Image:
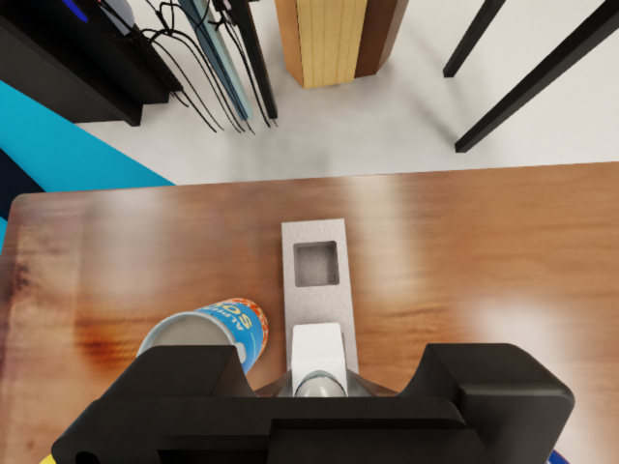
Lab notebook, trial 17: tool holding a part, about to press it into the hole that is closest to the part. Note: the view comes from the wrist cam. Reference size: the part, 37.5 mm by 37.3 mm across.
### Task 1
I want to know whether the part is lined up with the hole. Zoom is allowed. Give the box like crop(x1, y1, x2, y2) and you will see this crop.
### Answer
crop(250, 250, 400, 400)
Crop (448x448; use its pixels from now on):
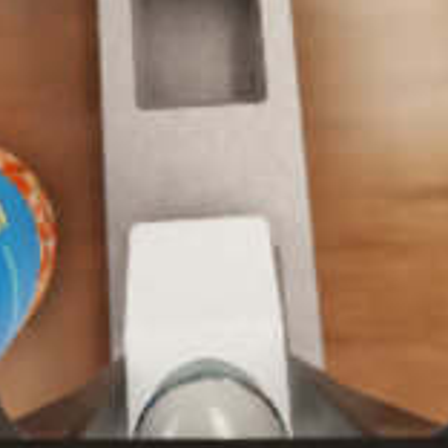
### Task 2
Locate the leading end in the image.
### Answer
(202, 289)
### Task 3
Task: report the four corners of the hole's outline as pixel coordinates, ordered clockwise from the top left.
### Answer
(141, 249), (280, 242), (293, 397), (149, 402)
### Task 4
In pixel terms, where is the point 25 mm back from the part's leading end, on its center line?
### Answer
(205, 336)
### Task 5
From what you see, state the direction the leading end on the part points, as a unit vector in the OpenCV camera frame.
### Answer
[0.02, 0.11, 0.99]
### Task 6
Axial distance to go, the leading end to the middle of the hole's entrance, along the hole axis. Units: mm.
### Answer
3.2 mm
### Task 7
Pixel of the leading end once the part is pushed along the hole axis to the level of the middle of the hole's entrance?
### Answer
(203, 285)
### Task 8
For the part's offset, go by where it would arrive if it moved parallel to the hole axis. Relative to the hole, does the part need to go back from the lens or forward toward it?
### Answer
Back from the lens, 8.9 mm.
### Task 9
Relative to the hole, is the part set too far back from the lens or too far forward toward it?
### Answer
Too far forward toward the lens, 8.9 mm.
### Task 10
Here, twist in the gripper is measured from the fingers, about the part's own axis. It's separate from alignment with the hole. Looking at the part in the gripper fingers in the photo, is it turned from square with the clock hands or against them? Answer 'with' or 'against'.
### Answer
against
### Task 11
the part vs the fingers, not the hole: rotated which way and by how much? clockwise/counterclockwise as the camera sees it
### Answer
counterclockwise, 3.1°
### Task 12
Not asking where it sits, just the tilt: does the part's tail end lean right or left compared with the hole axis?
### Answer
Right
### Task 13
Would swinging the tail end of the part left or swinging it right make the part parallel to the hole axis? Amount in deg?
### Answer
2.0 degrees left
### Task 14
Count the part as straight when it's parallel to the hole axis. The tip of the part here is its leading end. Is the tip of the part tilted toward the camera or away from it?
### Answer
toward
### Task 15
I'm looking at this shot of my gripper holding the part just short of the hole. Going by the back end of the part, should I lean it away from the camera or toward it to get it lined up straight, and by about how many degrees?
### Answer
Toward the camera, 4.2°
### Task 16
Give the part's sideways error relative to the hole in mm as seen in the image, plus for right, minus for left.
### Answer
-3.6 mm
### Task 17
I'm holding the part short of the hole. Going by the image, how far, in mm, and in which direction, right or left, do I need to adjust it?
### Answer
3.6 mm, right
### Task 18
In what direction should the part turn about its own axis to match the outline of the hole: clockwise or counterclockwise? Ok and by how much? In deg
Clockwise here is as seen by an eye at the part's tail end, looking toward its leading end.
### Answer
0.1 degrees clockwise
